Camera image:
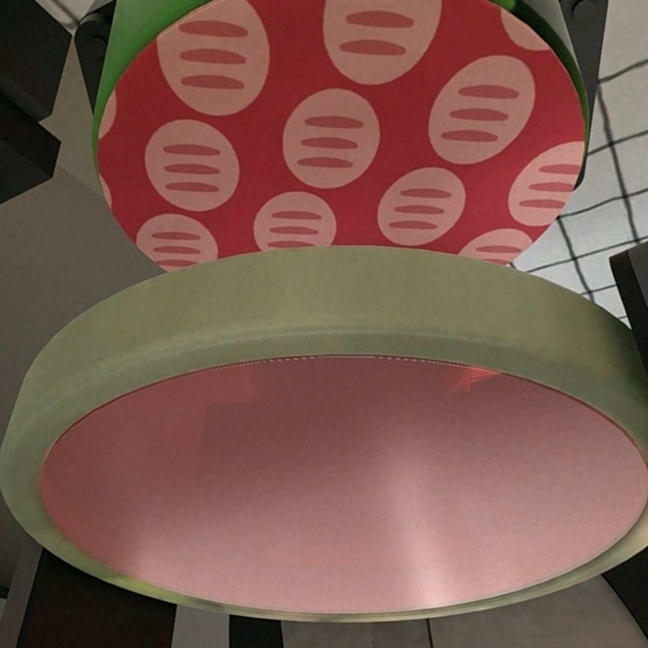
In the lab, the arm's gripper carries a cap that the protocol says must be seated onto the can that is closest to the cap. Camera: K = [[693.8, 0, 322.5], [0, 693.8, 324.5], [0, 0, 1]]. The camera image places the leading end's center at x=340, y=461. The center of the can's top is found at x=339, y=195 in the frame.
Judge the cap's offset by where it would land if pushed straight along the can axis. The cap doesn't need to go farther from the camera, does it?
No, it doesn't.
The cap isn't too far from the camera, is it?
Yes, it is.
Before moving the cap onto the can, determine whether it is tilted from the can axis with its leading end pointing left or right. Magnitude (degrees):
1 deg right
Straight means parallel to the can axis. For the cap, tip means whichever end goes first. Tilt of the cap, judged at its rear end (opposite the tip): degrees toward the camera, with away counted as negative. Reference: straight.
8°
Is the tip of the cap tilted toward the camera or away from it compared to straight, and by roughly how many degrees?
Away from the camera, 8°
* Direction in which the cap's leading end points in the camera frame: [0.01, -0.78, 0.63]
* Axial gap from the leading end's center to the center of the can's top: 38.0 mm
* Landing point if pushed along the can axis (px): x=332, y=208
